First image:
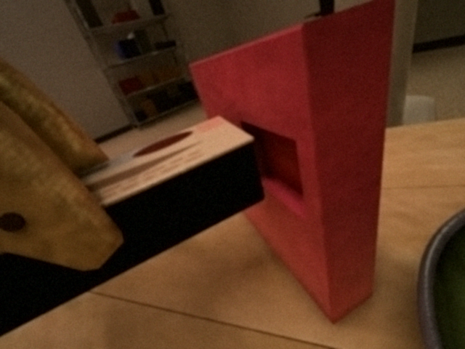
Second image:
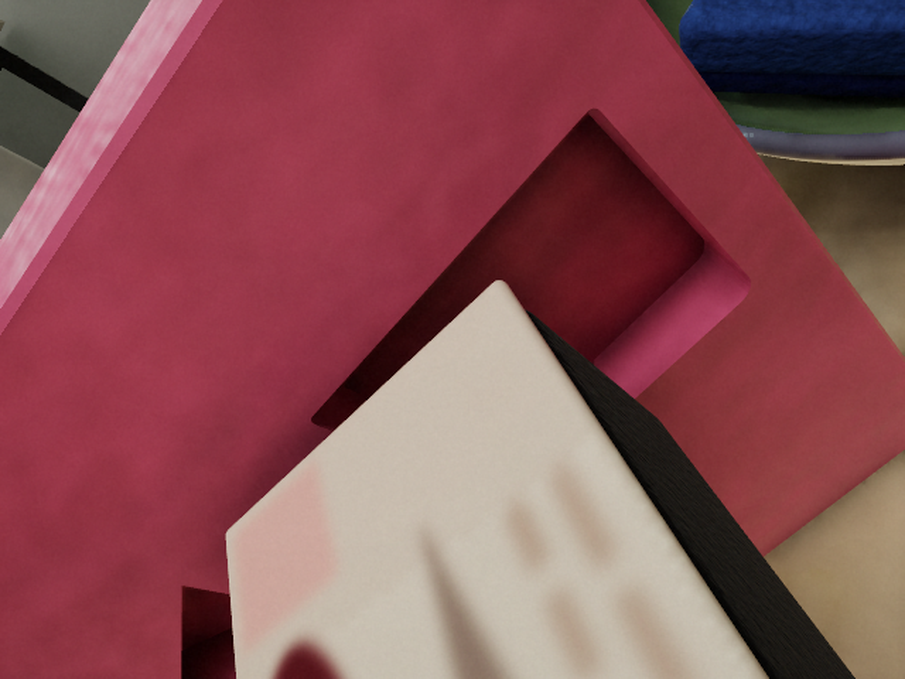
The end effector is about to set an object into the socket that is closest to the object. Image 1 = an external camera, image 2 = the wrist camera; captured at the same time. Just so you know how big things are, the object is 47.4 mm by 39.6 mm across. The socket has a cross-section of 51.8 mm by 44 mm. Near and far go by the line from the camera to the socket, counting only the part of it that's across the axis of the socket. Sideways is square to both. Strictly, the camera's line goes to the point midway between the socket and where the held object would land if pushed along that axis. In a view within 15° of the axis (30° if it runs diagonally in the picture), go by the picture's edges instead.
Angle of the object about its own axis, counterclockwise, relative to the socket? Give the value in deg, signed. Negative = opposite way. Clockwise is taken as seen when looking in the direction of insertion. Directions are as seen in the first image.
-4
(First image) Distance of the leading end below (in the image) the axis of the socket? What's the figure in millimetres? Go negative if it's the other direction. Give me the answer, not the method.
-12.9
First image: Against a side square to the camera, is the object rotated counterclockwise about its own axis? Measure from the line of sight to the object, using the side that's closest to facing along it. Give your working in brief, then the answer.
Across its leading end, its midline runs from (233, 124) to (248, 180)
Square to the camera, that would run from (228, 124) to (255, 184)
So it's rolled about 30° clockwise
Answer: no
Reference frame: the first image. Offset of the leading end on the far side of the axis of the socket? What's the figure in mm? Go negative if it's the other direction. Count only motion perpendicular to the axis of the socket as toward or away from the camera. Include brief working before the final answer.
The first image: leading end at (242, 154), socket at (270, 166)
The second image: leading end at (454, 465), socket at (548, 349)
Let g be the gap along the axis, d the offset away from the first image's camera, and s the offset downward in the first image
s ≈ -12.9 mm
In the first image it looks 12.0 mm out along the axis: 0.92 g + 0.38 d + 0.02 s = 12.0
In the second image it looks -19.2 mm across the axis (right is positive): -0.71 d + 0.71 s = -19.2
Solving: g = 7.5 mm, d = 14.1 mm
Answer: 14.1
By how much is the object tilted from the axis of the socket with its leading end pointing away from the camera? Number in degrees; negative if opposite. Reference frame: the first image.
-1
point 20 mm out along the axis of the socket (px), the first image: (238, 182)
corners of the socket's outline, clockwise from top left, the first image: (240, 120), (295, 140), (307, 222), (256, 180)
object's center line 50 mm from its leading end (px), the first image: (162, 191)
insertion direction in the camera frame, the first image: [0.88, -0.42, 0.21]
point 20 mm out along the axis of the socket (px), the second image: (619, 453)
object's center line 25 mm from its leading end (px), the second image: (526, 639)
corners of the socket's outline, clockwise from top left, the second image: (593, 104), (759, 285), (519, 504), (307, 421)
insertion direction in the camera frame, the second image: [-0.31, -0.60, 0.74]
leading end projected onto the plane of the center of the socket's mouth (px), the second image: (438, 427)
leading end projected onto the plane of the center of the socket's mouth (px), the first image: (252, 149)
